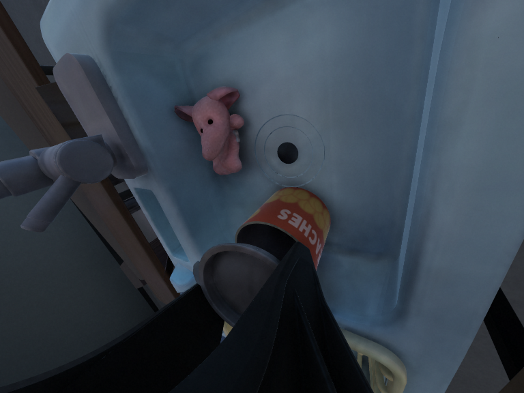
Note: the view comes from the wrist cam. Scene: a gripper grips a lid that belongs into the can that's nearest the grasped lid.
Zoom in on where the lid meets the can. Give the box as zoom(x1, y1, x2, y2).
zoom(170, 150, 350, 330)
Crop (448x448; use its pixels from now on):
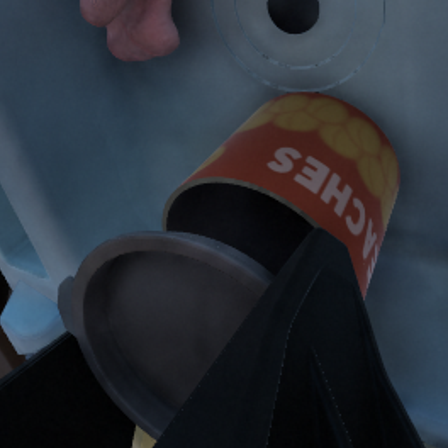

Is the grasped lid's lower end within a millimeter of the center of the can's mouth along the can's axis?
No

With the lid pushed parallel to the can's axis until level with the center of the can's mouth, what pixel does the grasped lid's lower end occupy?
(252, 260)

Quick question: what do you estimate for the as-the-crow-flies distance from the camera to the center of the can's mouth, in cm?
13.7 cm

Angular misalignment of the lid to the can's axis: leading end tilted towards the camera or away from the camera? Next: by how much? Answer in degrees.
12° away

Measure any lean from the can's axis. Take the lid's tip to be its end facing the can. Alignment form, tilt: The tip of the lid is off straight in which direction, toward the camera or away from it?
The tip is off straight by 12° away from the camera.

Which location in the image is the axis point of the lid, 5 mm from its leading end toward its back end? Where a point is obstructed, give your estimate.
(194, 352)

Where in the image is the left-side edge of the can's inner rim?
(168, 209)

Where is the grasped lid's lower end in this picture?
(204, 336)

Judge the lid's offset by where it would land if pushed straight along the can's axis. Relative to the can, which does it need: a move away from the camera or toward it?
away

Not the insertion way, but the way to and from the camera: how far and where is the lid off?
3.0 mm too close to the camera

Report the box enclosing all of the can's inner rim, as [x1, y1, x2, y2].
[166, 183, 353, 342]
